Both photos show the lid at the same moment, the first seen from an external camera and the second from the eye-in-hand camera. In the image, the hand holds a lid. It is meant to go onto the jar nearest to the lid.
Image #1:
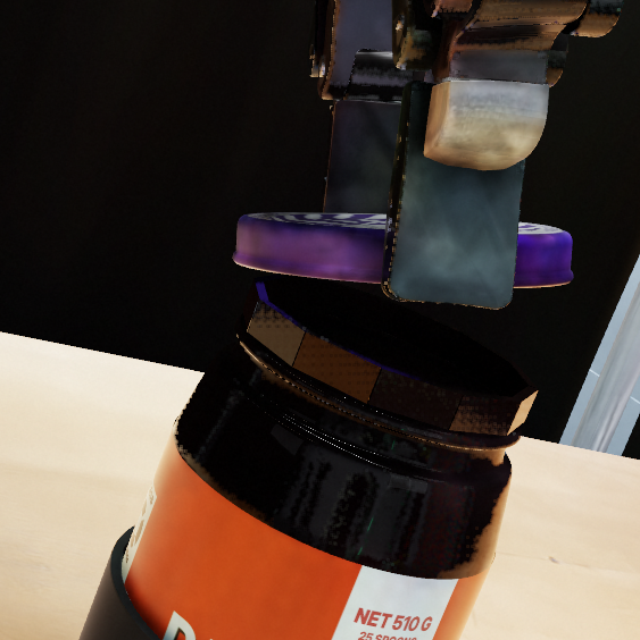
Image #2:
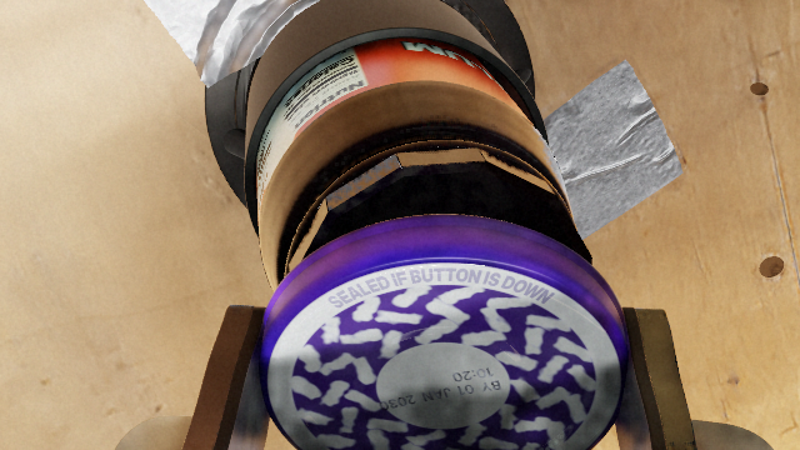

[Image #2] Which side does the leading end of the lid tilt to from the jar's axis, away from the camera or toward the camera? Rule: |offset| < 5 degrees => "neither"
Toward

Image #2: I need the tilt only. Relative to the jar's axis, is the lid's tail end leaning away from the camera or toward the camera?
Away

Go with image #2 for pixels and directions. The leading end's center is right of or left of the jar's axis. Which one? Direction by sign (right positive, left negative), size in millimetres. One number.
-3.4

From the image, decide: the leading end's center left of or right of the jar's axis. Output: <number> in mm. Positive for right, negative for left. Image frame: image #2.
-3.4

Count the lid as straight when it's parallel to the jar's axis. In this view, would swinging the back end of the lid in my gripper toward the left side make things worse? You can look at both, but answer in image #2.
Yes

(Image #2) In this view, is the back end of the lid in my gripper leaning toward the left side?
Yes

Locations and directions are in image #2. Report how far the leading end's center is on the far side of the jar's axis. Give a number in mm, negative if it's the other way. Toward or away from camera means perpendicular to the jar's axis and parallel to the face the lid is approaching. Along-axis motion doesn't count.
2.4
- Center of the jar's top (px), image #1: (393, 332)
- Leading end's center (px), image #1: (398, 269)
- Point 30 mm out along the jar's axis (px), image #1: (448, 195)
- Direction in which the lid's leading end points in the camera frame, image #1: [-0.04, 0.99, 0.10]
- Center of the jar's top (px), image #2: (444, 305)
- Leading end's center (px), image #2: (442, 353)
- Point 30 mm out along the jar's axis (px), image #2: (476, 390)
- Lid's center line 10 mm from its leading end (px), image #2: (443, 395)
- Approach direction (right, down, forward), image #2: [-0.14, -0.40, 0.91]
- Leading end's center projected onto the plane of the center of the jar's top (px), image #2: (431, 321)
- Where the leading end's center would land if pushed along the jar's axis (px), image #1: (376, 323)
